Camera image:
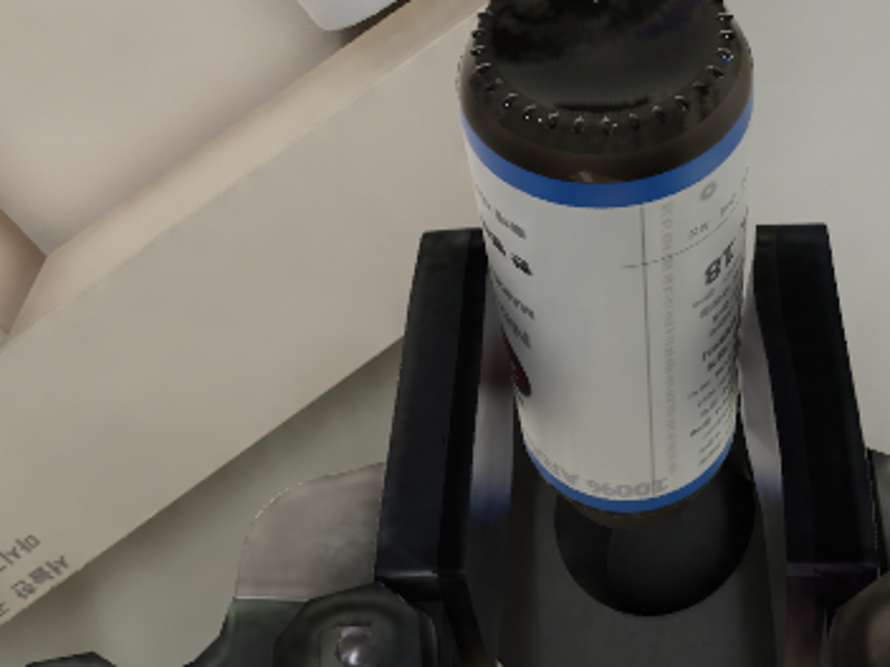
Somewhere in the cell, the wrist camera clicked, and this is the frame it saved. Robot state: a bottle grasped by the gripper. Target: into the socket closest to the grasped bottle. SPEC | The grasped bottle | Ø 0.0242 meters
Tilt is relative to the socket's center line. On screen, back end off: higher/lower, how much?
Higher, 9.4°

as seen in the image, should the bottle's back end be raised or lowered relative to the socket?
it should be lowered.

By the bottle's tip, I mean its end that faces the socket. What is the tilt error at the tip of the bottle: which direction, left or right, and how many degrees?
Left, 13.9°

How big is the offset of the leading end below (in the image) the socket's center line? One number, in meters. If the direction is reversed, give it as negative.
-0.004

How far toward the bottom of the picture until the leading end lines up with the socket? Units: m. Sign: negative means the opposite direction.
0.004
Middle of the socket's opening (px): (652, 509)
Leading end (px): (631, 458)
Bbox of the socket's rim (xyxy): [554, 411, 754, 615]
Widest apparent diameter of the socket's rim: 210 px
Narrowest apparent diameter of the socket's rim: 195 px
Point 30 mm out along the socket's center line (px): (577, 429)
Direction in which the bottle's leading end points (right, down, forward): [0.06, 0.63, 0.77]
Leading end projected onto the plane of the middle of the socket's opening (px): (647, 477)
